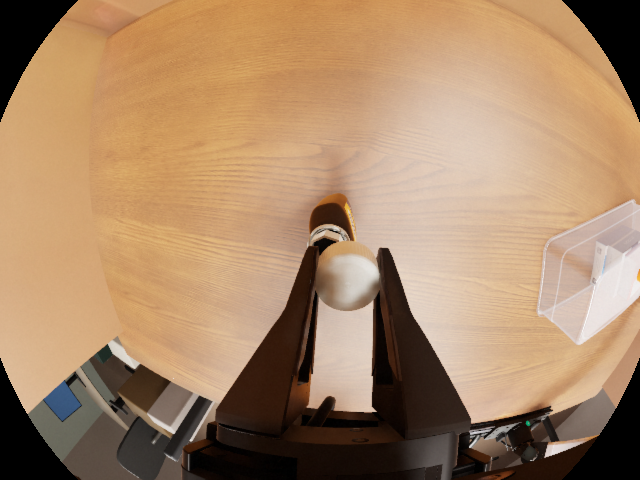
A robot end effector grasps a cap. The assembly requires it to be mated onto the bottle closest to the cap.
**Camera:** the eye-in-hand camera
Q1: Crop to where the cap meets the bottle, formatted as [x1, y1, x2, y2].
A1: [270, 170, 430, 330]
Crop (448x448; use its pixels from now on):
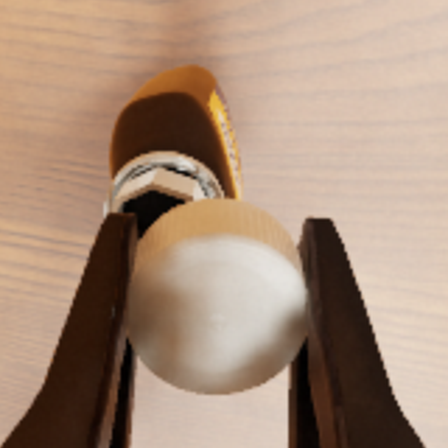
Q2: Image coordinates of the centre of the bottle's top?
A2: [156, 234]
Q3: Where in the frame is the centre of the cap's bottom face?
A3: [216, 278]
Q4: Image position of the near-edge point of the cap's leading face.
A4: [237, 199]
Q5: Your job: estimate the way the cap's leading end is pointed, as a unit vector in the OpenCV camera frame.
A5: [0.10, -0.32, 0.94]
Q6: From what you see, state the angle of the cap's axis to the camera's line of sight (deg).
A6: 26°
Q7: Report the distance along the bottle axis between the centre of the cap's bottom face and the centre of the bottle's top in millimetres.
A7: 31.8 mm
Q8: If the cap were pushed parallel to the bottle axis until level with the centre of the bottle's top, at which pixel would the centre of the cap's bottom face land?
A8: [223, 215]
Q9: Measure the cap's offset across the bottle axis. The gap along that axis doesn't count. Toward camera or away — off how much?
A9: 8.1 mm toward the camera.
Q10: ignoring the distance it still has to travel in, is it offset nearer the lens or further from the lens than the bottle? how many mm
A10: nearer the lens, 8.1 mm
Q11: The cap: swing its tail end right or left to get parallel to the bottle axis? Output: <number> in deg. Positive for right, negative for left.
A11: -3
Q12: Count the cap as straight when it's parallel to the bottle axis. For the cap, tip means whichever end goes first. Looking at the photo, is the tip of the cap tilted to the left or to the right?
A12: To the left.
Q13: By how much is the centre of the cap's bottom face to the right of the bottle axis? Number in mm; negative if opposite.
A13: 13.4
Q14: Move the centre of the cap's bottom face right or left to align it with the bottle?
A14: left
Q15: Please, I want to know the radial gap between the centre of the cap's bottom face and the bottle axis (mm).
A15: 15.7 mm
